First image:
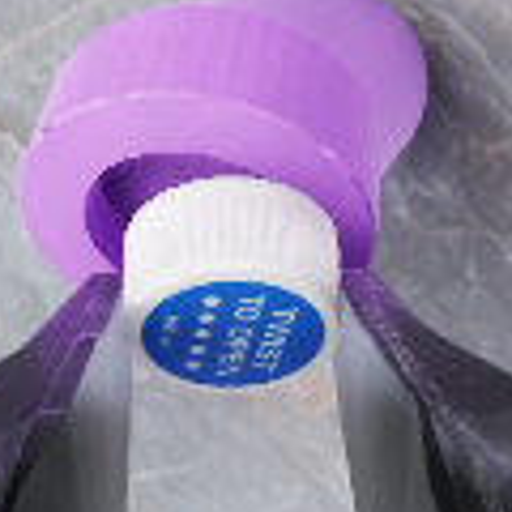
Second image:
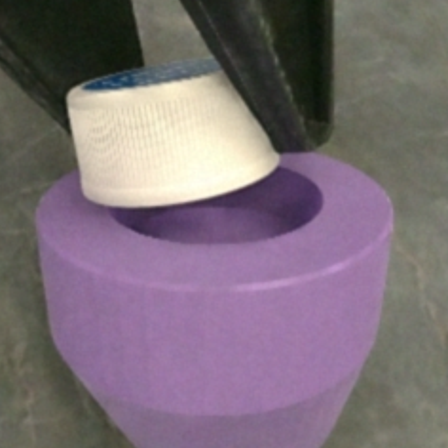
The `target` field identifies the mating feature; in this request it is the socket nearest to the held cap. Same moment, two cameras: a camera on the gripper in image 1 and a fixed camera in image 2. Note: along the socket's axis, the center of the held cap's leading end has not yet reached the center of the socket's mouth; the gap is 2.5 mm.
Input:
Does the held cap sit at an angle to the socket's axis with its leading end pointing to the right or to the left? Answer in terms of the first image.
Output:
left
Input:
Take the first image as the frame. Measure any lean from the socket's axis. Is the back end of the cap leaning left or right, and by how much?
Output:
Right, 9°
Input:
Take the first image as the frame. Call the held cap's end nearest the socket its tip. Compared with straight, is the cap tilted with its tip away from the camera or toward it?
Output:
It's tilted with its tip away from the camera.
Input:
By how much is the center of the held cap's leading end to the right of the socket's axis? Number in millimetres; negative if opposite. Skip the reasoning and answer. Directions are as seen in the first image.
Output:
+5.9
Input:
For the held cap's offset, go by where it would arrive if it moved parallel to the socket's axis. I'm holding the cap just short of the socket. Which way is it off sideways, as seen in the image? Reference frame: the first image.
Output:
Right.
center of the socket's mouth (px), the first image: [192, 232]
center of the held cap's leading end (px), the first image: [230, 250]
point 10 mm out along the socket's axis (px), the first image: [181, 285]
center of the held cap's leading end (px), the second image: [180, 172]
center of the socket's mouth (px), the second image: [214, 194]
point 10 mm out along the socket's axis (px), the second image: [213, 130]
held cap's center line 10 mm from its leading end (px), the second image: [169, 108]
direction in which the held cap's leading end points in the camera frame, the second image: [0.17, 0.95, 0.25]
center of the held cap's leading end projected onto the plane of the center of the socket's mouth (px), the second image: [181, 187]
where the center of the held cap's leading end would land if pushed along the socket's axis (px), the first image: [233, 237]
